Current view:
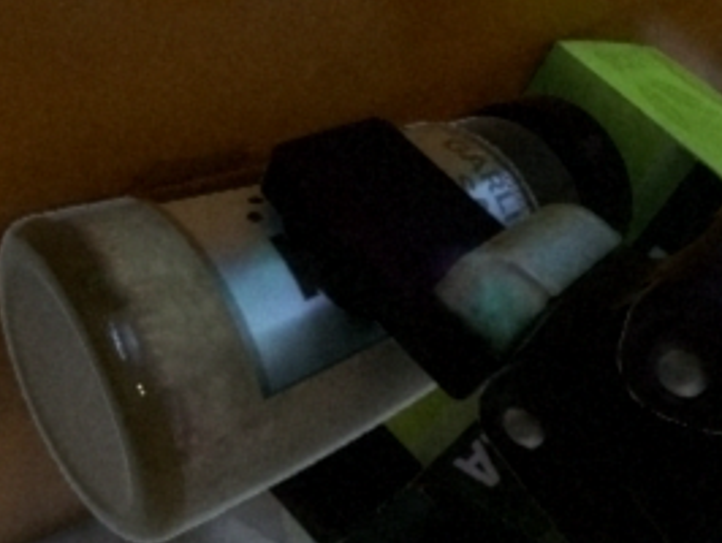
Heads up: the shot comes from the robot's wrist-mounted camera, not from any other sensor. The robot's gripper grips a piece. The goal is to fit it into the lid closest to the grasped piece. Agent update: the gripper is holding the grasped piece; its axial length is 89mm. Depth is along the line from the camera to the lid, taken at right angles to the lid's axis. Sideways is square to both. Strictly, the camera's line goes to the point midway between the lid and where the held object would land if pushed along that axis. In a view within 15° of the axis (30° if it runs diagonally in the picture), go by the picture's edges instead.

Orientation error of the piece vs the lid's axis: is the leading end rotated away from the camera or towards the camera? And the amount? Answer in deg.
away, 6 deg
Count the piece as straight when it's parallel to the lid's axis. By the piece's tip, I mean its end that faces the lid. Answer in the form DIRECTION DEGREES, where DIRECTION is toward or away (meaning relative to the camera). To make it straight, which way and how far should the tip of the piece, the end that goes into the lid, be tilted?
toward 6
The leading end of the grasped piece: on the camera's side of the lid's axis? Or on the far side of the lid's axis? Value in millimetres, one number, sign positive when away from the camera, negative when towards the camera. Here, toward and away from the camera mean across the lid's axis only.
-9.0
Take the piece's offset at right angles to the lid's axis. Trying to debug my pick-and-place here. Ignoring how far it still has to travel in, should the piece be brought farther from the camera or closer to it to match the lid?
Farther
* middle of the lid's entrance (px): x=516, y=203
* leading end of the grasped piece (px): x=494, y=214
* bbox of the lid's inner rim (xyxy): [446, 109, 599, 292]
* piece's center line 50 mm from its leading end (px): x=299, y=303
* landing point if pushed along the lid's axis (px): x=545, y=189
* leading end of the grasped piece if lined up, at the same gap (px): x=466, y=227
